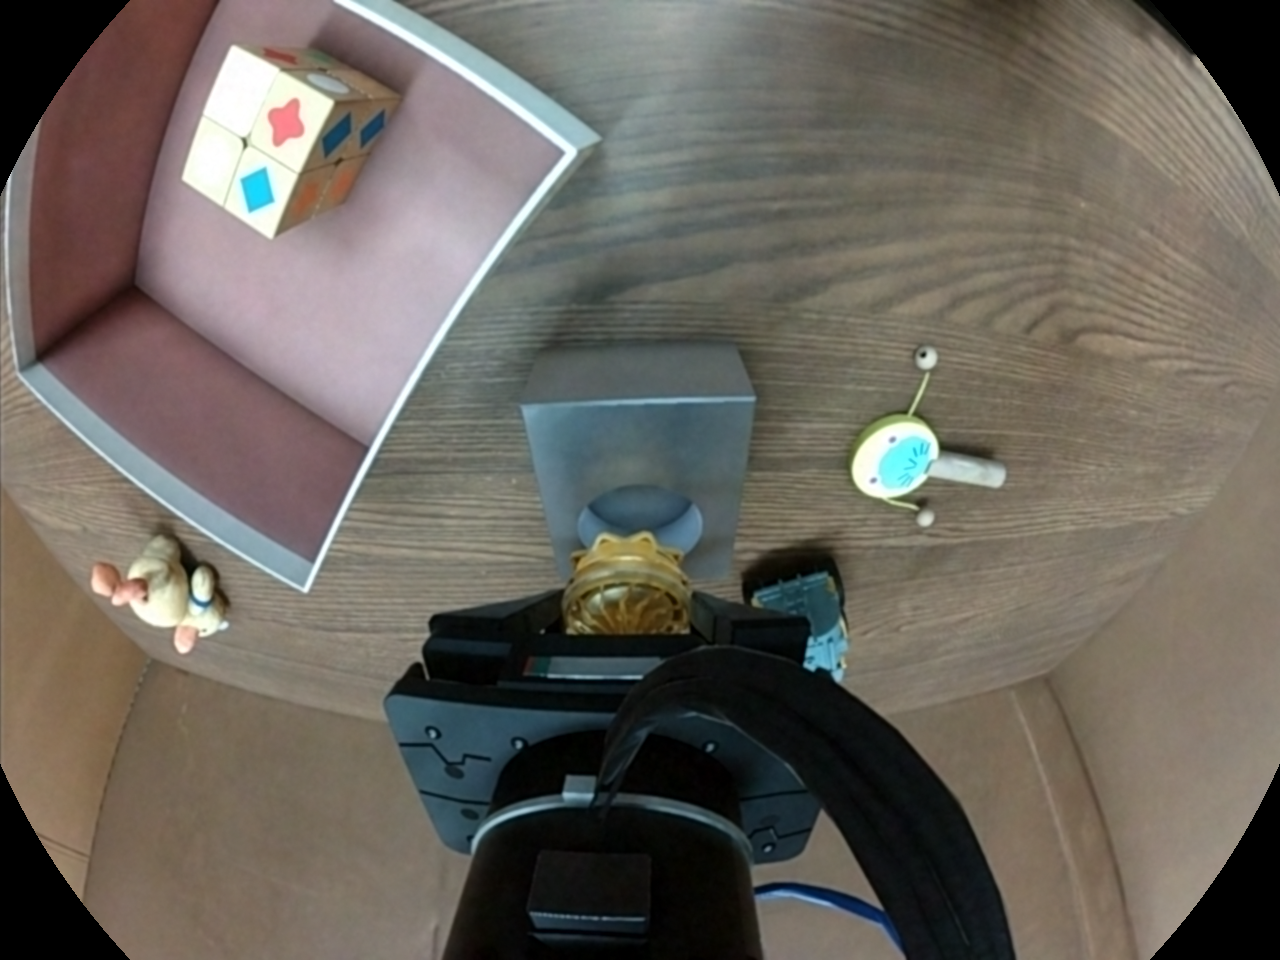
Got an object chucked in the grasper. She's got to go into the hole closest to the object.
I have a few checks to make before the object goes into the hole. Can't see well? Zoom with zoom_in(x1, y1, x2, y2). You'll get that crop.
zoom_in(520, 410, 800, 690)
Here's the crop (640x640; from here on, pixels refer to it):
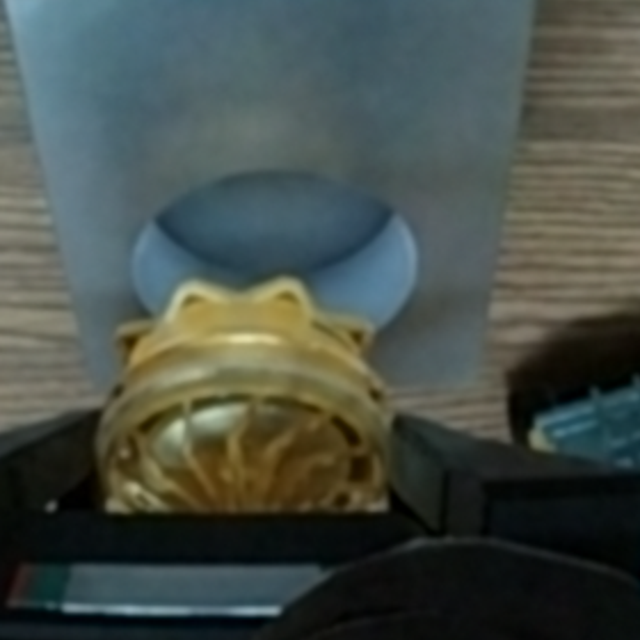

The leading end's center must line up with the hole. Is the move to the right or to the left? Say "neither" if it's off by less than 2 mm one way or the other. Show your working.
Leading end at x=246, y=374, hole at x=275, y=274
Gap along the axis ≈ 16.0 mm
Pushed straight in, it lands at x=246, y=307
Its miss has a component of 28.9 px to the left
Scale that way ≈ 5.27 px/mm
Offset = 28.9 / 5.27 = 5.5 mm
Answer: right

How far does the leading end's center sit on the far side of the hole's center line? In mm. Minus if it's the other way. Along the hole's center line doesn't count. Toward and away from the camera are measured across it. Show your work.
Leading end at x=246, y=374, hole at x=275, y=274
Gap along the axis ≈ 16.0 mm
Pushed straight in, it lands at x=246, y=307
Its miss has a component of 33.5 px further from the camera
Scale that way ≈ 3.46 px/mm
Offset = 33.5 / 3.46 = 9.7 mm
Answer: +9.7

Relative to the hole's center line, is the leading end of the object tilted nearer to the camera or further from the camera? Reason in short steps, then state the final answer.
Leading end at x=246, y=374
30 mm back along its center line: x=245, y=507
If it were straight, that would be at x=246, y=516
The difference has a component of 8.0 px nearer to the camera
At about 2.95 px/mm, that's 8.0 / 2.95 = 2.7 mm
Its rear end leans asin(2.7 / 30) = 5° that way, so its leading end points further from the camera
Answer: further

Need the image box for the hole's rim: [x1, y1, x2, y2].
[133, 169, 416, 360]

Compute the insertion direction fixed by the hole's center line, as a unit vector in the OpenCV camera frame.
[-0.01, -0.67, 0.74]

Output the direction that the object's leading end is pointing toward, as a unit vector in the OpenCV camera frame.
[-0.01, -0.60, 0.80]

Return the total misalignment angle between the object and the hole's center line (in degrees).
5°
